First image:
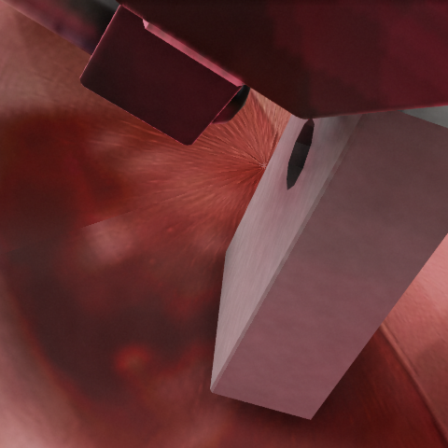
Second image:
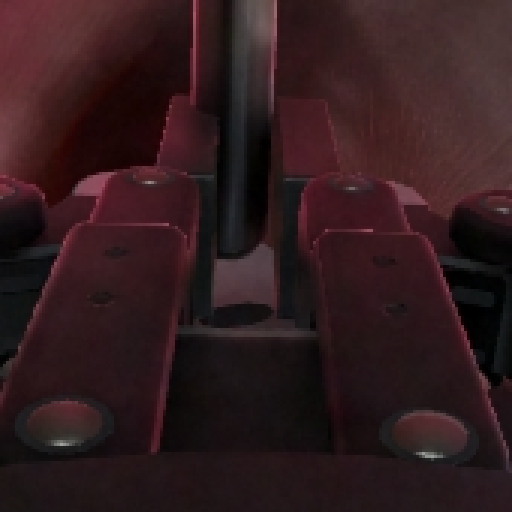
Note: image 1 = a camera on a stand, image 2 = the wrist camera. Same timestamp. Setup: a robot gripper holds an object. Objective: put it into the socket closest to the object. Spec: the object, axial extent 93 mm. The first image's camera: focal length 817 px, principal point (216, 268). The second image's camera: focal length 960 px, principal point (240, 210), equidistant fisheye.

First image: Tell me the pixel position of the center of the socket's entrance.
(299, 153)
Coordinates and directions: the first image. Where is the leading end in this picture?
(245, 104)
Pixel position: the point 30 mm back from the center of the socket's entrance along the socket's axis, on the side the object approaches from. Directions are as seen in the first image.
(145, 103)
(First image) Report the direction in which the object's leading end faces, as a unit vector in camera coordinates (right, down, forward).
[0.85, 0.47, 0.24]
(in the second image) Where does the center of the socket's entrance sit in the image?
(235, 314)
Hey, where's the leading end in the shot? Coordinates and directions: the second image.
(227, 256)
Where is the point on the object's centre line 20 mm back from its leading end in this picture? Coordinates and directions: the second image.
(230, 145)
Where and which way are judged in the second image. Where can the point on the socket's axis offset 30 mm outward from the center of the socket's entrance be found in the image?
(218, 153)
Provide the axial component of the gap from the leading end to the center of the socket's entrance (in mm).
13.4
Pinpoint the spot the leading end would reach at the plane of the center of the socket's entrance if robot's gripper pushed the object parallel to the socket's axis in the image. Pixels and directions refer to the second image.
(235, 329)
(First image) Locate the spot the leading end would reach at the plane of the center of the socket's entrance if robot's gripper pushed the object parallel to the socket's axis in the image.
(315, 128)
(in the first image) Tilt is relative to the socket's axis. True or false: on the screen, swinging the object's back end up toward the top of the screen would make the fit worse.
True
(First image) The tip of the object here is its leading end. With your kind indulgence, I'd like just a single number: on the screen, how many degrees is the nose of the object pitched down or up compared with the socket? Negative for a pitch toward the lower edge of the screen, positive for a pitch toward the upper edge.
-13°
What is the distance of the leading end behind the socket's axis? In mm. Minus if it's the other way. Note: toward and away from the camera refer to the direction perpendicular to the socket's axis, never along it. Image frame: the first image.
-6.0
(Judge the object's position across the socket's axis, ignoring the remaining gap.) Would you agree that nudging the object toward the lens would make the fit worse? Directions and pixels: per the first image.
Yes
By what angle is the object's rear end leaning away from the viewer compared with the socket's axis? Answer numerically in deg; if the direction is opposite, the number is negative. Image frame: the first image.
-3
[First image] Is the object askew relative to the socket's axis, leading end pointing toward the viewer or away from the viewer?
Away
